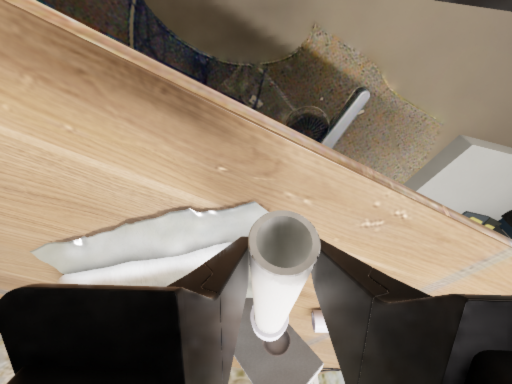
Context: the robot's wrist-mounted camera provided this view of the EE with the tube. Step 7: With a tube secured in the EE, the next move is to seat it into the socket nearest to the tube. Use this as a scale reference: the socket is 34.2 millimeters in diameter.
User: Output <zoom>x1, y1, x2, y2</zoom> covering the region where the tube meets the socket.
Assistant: <zoom>210, 184, 410, 384</zoom>
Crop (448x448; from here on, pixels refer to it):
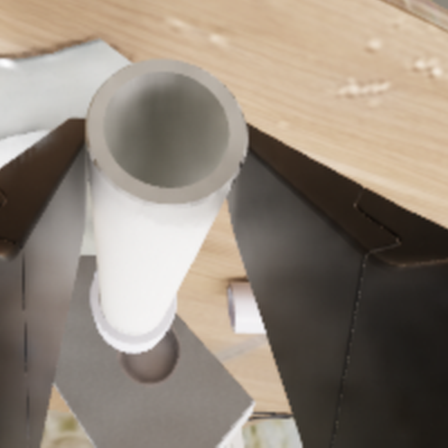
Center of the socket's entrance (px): [148, 348]
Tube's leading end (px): [132, 307]
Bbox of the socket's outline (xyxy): [118, 316, 178, 384]
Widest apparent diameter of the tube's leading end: 87 px
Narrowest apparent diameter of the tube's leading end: 77 px
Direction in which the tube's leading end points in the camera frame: [0.02, 0.60, 0.80]
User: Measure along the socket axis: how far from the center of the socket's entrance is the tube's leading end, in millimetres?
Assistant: Hard to tell from this far: about 90 to 127 mm. A closer look would settle it.
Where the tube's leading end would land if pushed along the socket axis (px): [143, 373]
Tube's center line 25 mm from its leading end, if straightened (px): [127, 283]
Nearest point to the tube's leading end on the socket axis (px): [138, 278]
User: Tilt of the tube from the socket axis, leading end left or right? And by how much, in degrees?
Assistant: Left, 3.5°
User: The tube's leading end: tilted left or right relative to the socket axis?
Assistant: Left
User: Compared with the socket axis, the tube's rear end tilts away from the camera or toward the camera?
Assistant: Toward
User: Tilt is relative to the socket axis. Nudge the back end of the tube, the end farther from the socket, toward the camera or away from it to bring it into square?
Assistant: Away from it
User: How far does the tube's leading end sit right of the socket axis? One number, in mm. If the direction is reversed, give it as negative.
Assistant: -4.9
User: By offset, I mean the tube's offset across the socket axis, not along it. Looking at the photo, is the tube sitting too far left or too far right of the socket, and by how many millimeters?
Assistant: Too far left, 4.9 mm
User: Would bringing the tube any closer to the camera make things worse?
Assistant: Yes
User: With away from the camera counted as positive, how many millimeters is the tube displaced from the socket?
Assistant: -11.5 mm
